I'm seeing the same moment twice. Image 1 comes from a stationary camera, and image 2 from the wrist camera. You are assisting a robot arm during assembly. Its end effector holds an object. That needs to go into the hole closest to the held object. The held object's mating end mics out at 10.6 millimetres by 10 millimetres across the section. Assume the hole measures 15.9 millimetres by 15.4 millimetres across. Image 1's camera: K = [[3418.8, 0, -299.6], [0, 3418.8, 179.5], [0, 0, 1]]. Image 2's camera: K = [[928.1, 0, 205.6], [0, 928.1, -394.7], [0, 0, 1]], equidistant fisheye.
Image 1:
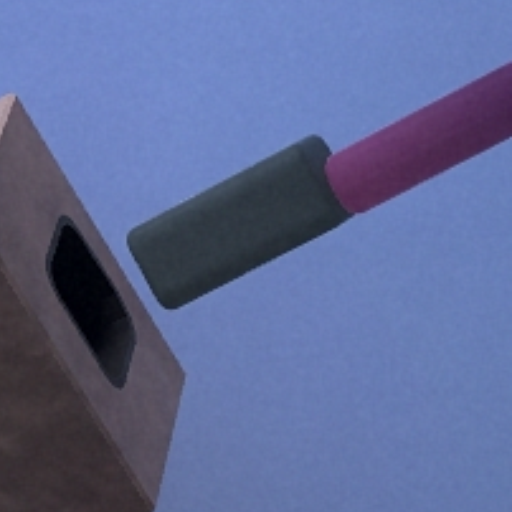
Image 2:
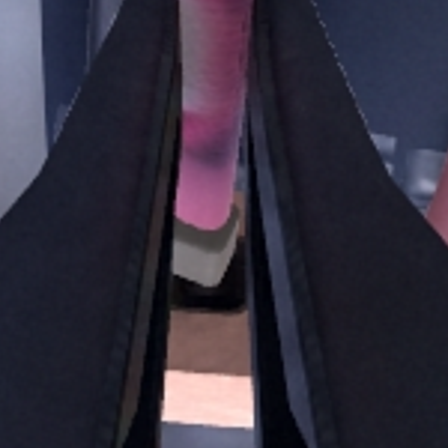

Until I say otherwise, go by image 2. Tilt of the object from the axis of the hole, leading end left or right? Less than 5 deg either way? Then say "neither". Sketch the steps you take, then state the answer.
Leading end at (200, 258)
50 mm back along its center line: (204, 155)
If it were straight, that would be at (185, 129)
The difference has a component of 16.0 px right
At about 7.37 px/mm, that's 16.0 / 7.37 = 2.2 mm
Its rear end leans asin(2.2 / 50) = 3° that way, so its leading end points left
So: neither

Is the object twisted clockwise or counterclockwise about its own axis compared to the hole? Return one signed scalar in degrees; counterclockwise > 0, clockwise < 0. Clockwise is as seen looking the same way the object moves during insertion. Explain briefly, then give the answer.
Across its leading end, its midline runs from (174, 247) to (226, 268)
Matched to the hole, that would run from (172, 255) to (229, 260)
So it's rolled about 18° clockwise
So: -18

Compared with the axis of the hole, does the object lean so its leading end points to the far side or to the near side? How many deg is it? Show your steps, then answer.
If it were straight, the object would be seen about 22° from end-on
It's seen about 17° from end-on
Its rear end leans 22 - 17 = 5° to the near side, so its leading end points to the far side
So: far side, 5 deg
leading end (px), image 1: (155, 267)
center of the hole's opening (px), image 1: (91, 300)
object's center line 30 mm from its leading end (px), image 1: (390, 145)
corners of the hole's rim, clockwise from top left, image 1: (67, 213), (134, 323), (117, 389), (47, 275)
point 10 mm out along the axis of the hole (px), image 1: (171, 264)
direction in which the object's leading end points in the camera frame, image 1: [-0.76, 0.44, 0.47]
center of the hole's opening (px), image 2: (205, 272)
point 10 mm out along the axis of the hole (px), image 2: (203, 253)
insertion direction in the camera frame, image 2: [0.04, 0.88, 0.47]
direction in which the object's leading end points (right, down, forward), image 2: [-0.02, 0.84, 0.54]
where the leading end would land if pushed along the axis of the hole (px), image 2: (202, 273)
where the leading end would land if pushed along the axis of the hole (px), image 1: (91, 296)

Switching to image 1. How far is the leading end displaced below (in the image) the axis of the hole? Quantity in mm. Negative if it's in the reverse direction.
-0.4

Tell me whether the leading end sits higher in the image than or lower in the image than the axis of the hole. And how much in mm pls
higher, 0.4 mm
